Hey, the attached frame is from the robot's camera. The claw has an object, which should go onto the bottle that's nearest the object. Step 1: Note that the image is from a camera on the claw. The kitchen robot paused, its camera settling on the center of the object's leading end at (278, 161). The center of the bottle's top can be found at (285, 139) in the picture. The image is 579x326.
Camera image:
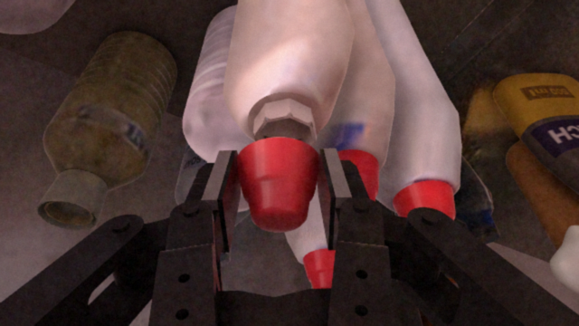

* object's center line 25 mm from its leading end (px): (279, 215)
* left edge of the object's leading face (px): (236, 162)
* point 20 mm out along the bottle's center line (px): (286, 173)
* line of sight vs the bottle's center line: 44°
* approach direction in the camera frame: [-0.02, -0.75, 0.67]
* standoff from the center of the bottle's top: 13.4 mm
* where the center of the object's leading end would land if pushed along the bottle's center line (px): (278, 139)

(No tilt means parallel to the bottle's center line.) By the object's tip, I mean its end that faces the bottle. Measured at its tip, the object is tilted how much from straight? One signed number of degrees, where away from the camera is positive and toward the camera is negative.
-7°

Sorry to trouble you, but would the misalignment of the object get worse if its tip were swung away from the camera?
No

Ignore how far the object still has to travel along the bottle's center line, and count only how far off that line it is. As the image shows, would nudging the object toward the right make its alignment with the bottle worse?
No

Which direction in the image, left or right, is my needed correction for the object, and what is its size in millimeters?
Right, 3.3 mm
